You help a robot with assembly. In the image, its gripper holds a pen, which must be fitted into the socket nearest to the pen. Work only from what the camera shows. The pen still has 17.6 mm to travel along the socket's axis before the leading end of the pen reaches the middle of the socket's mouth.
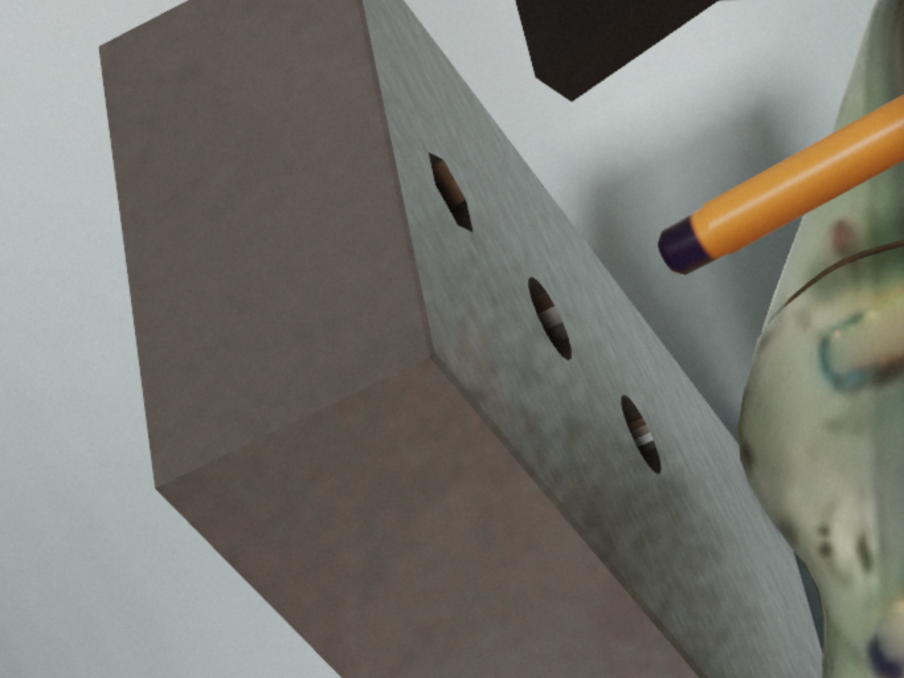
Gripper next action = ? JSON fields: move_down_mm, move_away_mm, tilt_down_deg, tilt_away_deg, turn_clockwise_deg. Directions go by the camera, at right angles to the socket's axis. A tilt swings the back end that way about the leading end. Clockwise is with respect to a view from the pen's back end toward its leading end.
{"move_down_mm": 0.7, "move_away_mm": 0.4, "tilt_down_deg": 3, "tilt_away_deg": 5, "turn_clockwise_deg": 0}
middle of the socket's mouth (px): [550, 318]
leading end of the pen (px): [666, 256]
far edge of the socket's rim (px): [559, 314]
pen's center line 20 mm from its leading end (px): [799, 184]
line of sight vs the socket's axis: 77 deg
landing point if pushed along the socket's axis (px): [547, 314]
